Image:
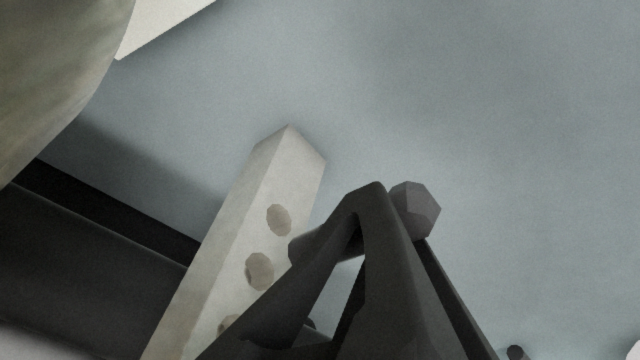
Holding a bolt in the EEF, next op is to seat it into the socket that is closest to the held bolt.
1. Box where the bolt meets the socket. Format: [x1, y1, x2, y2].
[190, 110, 440, 360]
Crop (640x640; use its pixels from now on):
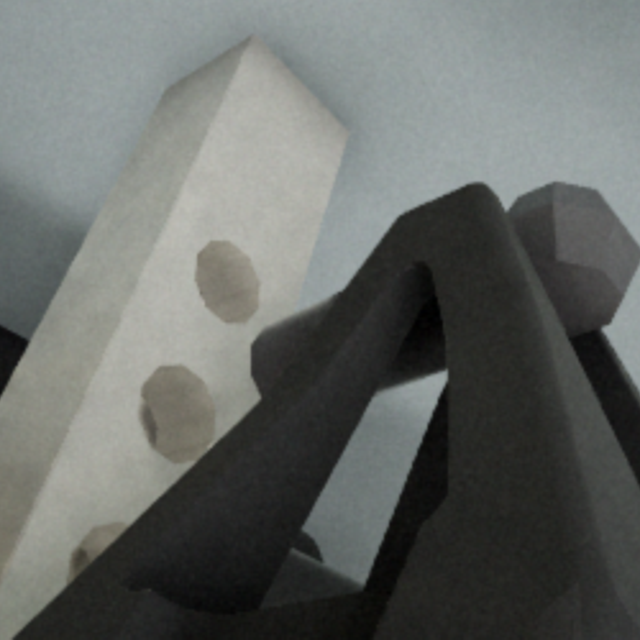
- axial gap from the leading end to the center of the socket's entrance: 31.2 mm
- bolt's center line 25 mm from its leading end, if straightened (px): [413, 332]
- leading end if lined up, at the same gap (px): [306, 371]
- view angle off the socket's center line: 42 degrees
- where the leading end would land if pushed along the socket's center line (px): [157, 415]
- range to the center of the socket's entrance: 17.7 cm
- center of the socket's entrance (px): [178, 412]
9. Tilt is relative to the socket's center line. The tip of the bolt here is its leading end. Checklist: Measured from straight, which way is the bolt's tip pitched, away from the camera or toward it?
The tip is pitched 3° toward the camera.
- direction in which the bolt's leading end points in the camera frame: [-0.75, 0.40, 0.52]
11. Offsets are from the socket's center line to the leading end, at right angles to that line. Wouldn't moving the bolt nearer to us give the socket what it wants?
No
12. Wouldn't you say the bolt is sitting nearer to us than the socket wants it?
Yes
